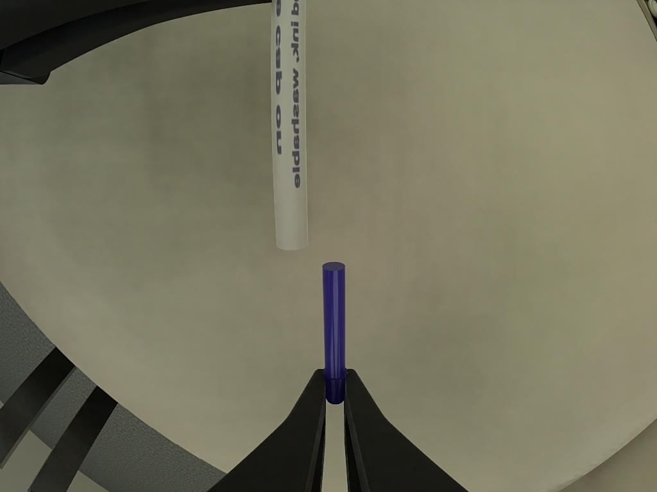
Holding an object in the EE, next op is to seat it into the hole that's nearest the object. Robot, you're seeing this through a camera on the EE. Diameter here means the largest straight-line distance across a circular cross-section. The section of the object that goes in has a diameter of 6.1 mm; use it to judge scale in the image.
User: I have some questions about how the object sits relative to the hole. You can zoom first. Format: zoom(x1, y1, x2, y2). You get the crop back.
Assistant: zoom(250, 180, 440, 370)
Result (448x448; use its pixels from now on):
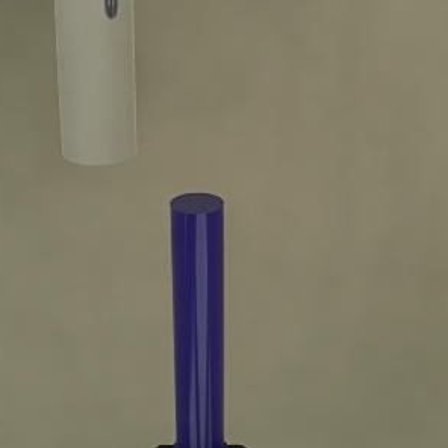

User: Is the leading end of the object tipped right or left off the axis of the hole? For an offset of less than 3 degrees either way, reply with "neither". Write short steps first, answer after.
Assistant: Leading end at x=196, y=202
30 mm back along its center line: x=199, y=414
If it were straight, that would be at x=196, y=413
The difference has a component of 3.5 px right
At about 7.75 px/mm, that's 3.5 / 7.75 = 0.5 mm
Its tail end leans asin(0.5 / 30) = 1° that way, so its leading end points left
Answer: neither

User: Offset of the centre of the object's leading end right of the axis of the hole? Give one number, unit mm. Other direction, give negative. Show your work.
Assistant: Leading end at x=196, y=202, hole at x=99, y=151
Gap along the axis ≈ 5.7 mm
Pushed straight in, it lands at x=196, y=154
Its miss has a component of 97.2 px right
Scale that way ≈ 9.23 px/mm
Offset = 97.2 / 9.23 = 10.5 mm
Answer: 10.5

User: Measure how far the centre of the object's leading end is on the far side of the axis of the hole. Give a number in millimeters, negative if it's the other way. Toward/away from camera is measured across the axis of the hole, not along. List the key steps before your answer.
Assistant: Leading end at x=196, y=202, hole at x=99, y=151
Gap along the axis ≈ 5.7 mm
Pushed straight in, it lands at x=196, y=154
Its miss has a component of 5.2 px towards the camera
Scale that way ≈ 3.14 px/mm
Offset = 5.2 / 3.14 = 1.7 mm
Answer: -1.7

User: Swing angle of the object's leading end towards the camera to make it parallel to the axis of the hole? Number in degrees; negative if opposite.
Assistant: 1

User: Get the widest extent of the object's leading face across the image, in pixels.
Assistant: 55

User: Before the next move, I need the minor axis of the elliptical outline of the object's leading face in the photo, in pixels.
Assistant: 21

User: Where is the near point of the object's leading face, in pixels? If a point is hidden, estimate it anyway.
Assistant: x=198, y=213

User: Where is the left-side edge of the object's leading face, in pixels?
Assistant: x=169, y=204

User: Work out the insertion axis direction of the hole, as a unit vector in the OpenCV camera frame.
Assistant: [-0.01, -0.94, -0.34]

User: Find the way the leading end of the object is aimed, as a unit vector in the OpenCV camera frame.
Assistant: [-0.02, -0.94, -0.34]

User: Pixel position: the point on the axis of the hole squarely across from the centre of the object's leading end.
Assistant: x=102, y=199
